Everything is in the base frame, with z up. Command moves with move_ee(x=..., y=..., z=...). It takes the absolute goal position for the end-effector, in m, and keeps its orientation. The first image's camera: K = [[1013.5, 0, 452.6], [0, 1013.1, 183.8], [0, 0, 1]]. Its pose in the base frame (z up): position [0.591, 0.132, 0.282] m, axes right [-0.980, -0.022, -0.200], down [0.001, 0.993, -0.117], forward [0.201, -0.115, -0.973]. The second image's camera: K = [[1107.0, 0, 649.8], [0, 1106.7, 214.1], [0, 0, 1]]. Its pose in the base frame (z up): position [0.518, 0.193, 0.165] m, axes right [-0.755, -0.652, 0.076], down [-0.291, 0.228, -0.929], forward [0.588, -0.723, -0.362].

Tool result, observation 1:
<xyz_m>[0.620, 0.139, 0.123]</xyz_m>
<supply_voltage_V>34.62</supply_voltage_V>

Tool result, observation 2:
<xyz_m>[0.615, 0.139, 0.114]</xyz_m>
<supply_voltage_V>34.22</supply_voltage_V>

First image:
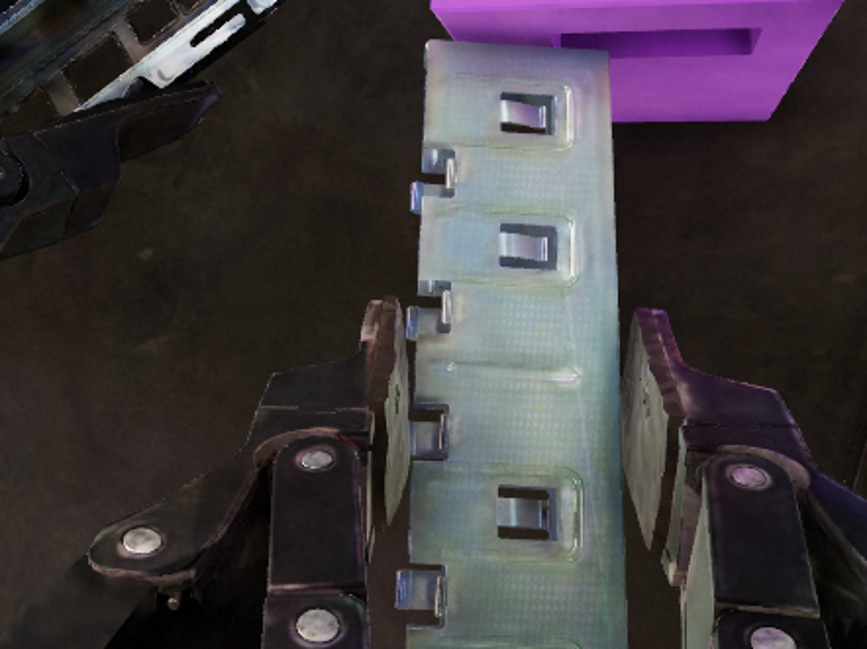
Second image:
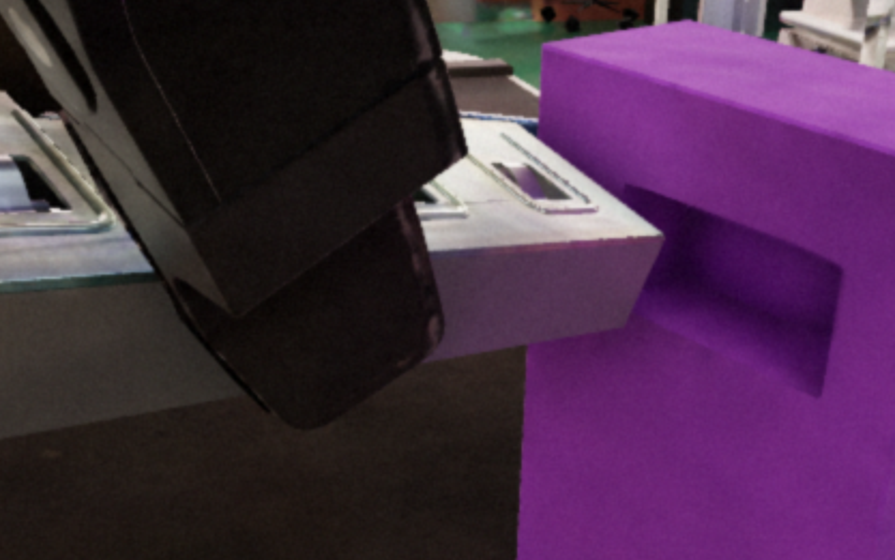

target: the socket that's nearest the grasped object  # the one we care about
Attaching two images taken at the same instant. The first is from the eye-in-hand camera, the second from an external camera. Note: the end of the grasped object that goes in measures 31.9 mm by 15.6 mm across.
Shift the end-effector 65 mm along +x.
move_ee(x=0.680, y=0.139, z=0.114)

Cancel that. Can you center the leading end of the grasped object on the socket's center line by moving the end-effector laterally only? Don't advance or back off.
move_ee(x=0.591, y=0.139, z=0.112)

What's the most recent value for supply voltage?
34.22 V

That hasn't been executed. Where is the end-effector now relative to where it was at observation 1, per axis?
[-0.005, 0.000, -0.009]
